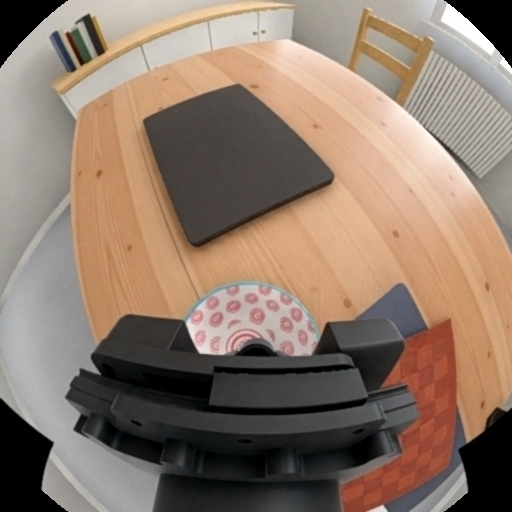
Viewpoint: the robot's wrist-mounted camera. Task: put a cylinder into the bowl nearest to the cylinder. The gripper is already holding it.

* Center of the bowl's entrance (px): (247, 354)
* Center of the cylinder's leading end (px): (256, 355)
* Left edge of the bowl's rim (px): (179, 350)
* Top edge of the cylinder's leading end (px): (256, 337)
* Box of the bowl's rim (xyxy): [180, 285, 317, 417]
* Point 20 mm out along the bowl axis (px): (246, 357)
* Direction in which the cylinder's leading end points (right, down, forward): [0.02, 0.20, 0.98]
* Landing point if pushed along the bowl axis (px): (256, 354)

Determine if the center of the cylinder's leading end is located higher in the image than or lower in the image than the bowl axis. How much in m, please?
0.000 m

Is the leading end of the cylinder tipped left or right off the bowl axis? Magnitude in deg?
Unclear from this view: somewhere between 23° left and 23° right. I'd look again from closer, or from another side.

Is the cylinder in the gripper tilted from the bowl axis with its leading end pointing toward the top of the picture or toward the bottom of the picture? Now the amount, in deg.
Hard to tell from this view: somewhere between 31° up and 17° down. A closer look or another angle would help.
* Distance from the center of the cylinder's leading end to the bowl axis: 0.007 m
